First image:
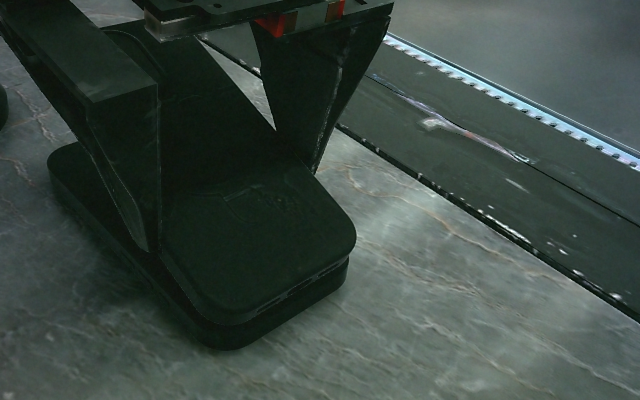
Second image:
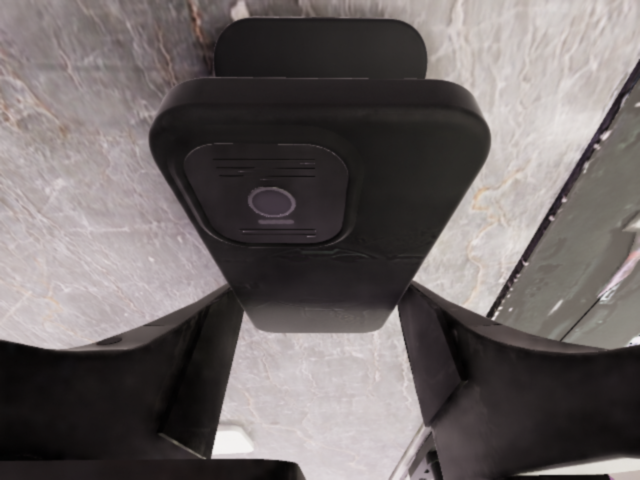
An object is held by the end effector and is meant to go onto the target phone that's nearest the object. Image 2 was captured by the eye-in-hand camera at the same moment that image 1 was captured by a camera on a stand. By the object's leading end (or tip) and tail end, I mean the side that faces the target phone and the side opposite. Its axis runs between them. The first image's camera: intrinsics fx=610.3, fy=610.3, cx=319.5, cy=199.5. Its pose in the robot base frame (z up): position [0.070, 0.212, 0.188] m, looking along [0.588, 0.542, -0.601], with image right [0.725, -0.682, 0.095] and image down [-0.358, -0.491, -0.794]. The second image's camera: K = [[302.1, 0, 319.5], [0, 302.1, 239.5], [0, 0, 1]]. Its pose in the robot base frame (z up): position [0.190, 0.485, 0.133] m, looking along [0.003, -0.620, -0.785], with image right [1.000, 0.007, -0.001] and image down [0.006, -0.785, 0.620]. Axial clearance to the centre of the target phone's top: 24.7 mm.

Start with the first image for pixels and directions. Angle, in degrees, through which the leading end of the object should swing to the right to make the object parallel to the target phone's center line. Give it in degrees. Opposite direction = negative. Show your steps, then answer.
Leading end at (190, 157)
10 mm back along its center line: (194, 142)
If it were straight, that would be at (189, 138)
The difference has a component of 4.3 px to the right
At about 2.43 px/mm, that's 4.3 / 2.43 = 1.8 mm
Its tail end leans asin(1.8 / 10) = 10° that way, so its leading end points to the left
So: +10

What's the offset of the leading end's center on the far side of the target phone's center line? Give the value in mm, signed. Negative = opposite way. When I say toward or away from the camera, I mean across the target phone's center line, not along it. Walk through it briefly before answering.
The first image: leading end at (190, 157), target phone at (188, 199)
The second image: leading end at (319, 255), target phone at (319, 216)
Let g be the gap along the axis, d the offset away from the first image's camera, and s the offset to the right in the first image
s ≈ 1.6 mm
In the first image it looks 18.0 mm out along the axis: 0.79 g + 0.61 d = 18.0
In the second image it looks 16.4 mm out along the axis: 0.56 g - 0.7 d + 0.44 s = 16.4
Solving: g = 24.8 mm, d = -2.6 mm
So: -2.6

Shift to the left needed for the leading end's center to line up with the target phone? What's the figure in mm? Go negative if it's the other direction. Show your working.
Leading end at (190, 157), target phone at (188, 199)
Gap along the axis ≈ 24.7 mm
Pushed straight on, it lands at (192, 203)
Its miss has a component of 3.5 px to the right
Scale that way ≈ 2.23 px/mm
Offset = 3.5 / 2.23 = 1.6 mm
So: +1.6

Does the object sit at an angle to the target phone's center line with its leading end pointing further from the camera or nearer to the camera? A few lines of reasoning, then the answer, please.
Leading end at (190, 157)
10 mm back along its center line: (194, 142)
If it were straight, that would be at (189, 138)
The difference has a component of 3.5 px nearer to the camera
At about 1.26 px/mm, that's 3.5 / 1.26 = 2.8 mm
Its tail end leans asin(2.8 / 10) = 16° that way, so its leading end points further from the camera
So: further
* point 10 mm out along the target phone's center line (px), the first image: (187, 182)
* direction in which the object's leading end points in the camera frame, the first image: [-0.32, 0.59, 0.74]
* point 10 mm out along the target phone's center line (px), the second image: (319, 229)
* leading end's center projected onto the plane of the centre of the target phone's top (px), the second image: (319, 221)

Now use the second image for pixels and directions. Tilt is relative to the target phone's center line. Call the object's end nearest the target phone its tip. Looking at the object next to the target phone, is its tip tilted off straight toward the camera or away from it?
Its tip is tilted off toward the camera.

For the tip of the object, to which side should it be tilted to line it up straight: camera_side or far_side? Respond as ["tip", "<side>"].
["tip", "far_side"]
